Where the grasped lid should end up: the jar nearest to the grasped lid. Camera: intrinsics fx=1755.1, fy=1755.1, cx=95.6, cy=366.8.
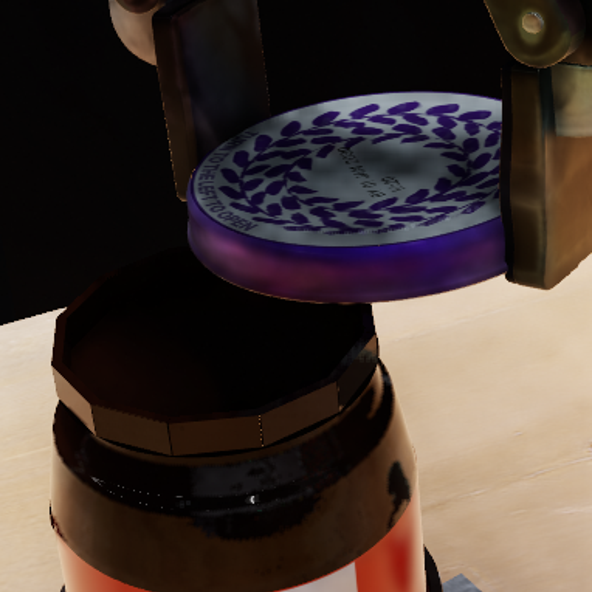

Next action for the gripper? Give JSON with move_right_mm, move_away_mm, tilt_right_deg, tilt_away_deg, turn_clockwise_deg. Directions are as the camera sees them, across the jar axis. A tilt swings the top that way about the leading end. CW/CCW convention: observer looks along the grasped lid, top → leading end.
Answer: {"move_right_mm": -31.5, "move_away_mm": 2.4, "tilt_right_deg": 1, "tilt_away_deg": -5, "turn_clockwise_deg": 0}
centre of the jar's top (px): [211, 324]
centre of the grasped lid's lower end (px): [379, 212]
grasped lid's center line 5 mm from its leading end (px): [377, 186]
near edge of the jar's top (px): [213, 421]
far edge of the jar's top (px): [209, 241]
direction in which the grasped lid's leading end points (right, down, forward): [0.16, 0.86, 0.48]
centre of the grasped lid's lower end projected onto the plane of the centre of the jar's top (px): [386, 314]
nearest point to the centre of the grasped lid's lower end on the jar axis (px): [198, 224]
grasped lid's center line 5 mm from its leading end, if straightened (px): [378, 187]
